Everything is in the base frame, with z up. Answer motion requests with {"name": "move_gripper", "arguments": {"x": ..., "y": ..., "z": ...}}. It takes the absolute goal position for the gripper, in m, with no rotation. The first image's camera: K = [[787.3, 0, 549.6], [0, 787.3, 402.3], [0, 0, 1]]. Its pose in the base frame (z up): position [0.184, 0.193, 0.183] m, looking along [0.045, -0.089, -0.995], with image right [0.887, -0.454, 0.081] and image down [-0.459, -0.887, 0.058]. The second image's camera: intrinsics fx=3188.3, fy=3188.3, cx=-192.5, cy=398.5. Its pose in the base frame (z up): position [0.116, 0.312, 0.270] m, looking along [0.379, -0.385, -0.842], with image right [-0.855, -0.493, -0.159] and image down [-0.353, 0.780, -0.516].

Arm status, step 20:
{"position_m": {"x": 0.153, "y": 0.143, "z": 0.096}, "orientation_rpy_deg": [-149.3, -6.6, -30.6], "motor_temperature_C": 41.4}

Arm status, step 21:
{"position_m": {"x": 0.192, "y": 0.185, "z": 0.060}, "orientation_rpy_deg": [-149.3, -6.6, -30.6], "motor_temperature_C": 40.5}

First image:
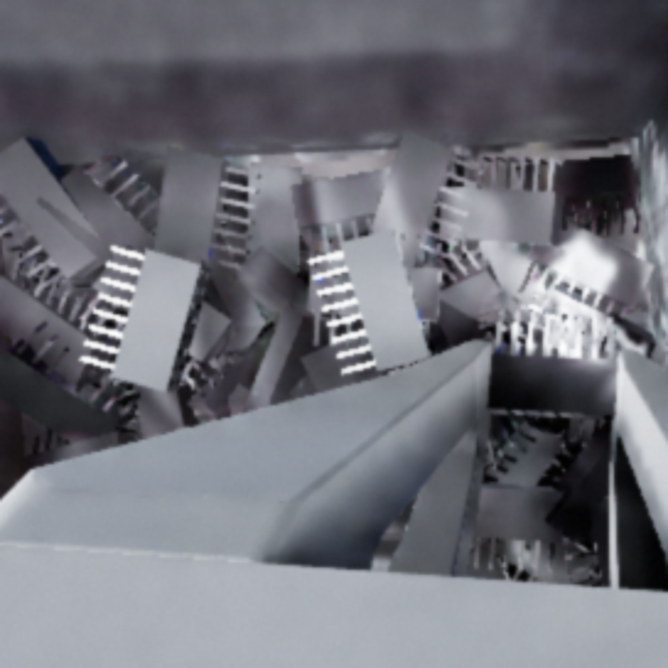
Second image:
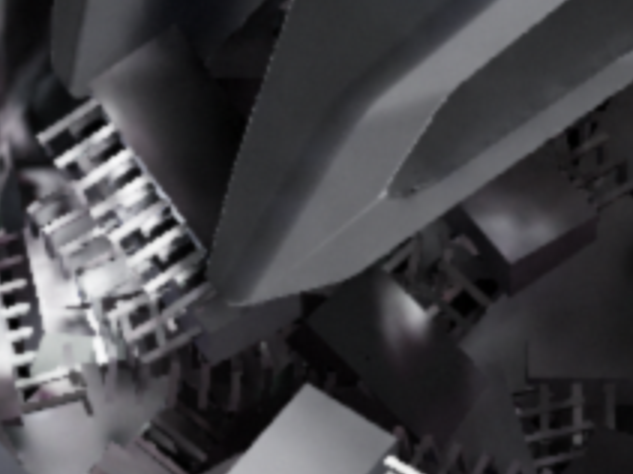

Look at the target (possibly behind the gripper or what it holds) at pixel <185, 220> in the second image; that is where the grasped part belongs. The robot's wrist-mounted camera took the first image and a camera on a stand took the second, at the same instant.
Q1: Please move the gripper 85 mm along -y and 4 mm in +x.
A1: {"name": "move_gripper", "arguments": {"x": 0.196, "y": 0.100, "z": 0.060}}
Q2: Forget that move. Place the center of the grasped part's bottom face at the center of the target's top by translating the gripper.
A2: {"name": "move_gripper", "arguments": {"x": 0.192, "y": 0.185, "z": 0.056}}
